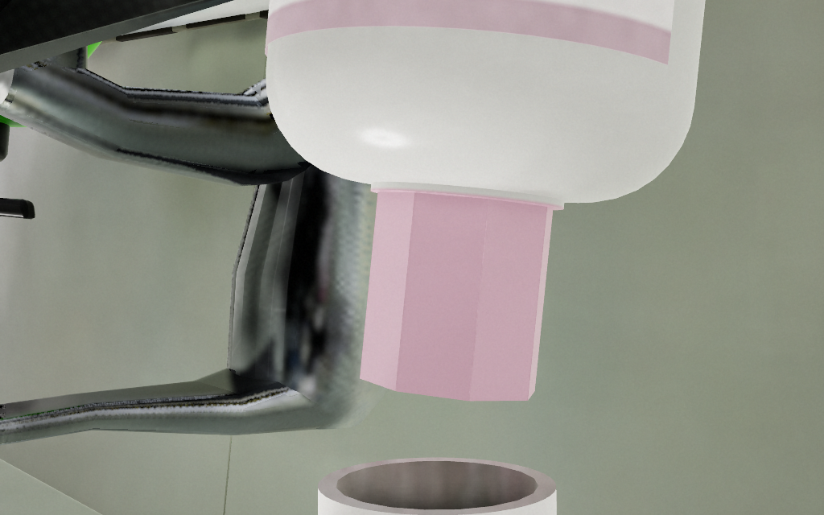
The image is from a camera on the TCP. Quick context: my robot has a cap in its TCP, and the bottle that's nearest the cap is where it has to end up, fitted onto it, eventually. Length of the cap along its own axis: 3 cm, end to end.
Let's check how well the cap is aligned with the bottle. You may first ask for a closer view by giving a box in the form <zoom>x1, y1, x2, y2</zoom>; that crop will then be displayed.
<zoom>290, 195, 610, 515</zoom>
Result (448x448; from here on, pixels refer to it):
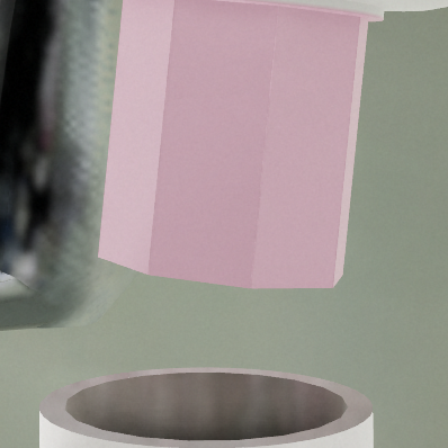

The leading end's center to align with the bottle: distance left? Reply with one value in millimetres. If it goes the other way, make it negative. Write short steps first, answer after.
Leading end at (205, 403), bottle at (223, 266)
Gap along the axis ≈ 9.2 mm
Pushed straight on, it lands at (217, 274)
Its miss has a component of 4.4 px left
Scale that way ≈ 13.78 px/mm
Offset = 4.4 / 13.78 = 0.3 mm
So: -0.3

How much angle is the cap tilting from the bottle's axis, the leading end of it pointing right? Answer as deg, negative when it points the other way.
-6

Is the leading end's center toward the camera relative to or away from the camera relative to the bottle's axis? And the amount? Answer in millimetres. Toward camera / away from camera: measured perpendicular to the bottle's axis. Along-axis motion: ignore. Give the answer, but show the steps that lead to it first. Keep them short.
Leading end at (205, 403), bottle at (223, 266)
Gap along the axis ≈ 9.2 mm
Pushed straight on, it lands at (217, 274)
Its miss has a component of 8.6 px toward the camera
Scale that way ≈ 1.99 px/mm
Offset = 8.6 / 1.99 = 4.3 mm
So: toward, 4.3 mm
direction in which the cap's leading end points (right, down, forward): [0.00, -1.00, -0.01]
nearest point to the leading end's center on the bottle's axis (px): (211, 389)
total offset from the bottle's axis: 4.3 mm
